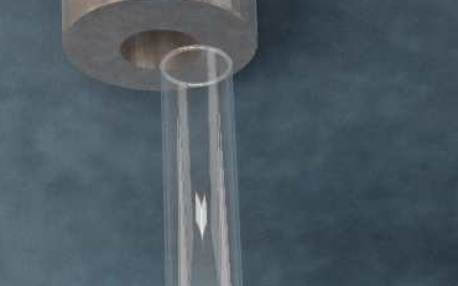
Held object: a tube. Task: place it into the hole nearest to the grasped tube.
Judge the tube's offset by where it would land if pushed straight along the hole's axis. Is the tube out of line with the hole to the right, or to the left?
right
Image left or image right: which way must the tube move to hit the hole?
Image left
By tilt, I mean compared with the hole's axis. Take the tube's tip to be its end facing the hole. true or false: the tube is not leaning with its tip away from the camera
false
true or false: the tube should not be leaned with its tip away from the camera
true
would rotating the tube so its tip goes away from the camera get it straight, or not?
no
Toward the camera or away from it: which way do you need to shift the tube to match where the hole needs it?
Away
